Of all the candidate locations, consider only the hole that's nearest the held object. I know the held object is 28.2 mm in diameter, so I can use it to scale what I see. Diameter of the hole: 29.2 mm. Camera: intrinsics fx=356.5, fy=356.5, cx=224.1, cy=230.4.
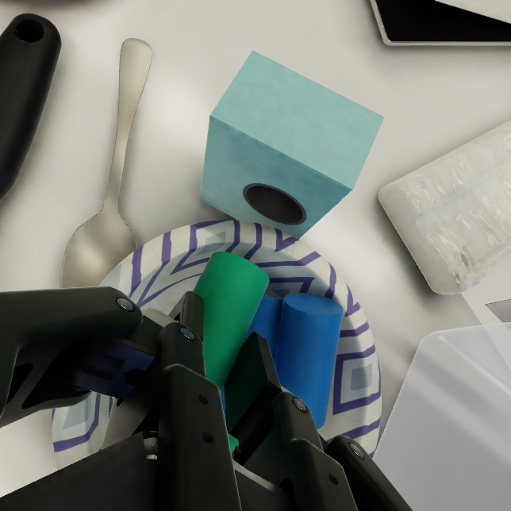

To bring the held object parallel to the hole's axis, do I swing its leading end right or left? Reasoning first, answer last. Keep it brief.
Leading end at [240, 267]
30 mm back along its center line: [210, 329]
If it were straight, that would be at [208, 329]
The difference has a component of 2.1 px right
At about 2.41 px/mm, that's 2.1 / 2.41 = 0.9 mm
Its tail end leans asin(0.9 / 30) = 2° that way, so its leading end points left
Answer: Right

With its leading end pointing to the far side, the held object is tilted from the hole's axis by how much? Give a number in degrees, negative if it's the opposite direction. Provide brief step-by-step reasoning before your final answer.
If it were straight, the held object would be seen about 75° from end-on
It's seen about 71° from end-on
Its tail end leans 75 - 71 = 4° to the near side, so its leading end points to the far side
Answer: 4
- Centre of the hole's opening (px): [273, 205]
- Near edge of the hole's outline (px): [280, 192]
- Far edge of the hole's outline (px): [267, 216]
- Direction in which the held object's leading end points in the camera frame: [0.43, -0.82, 0.39]
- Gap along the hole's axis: 35.2 mm
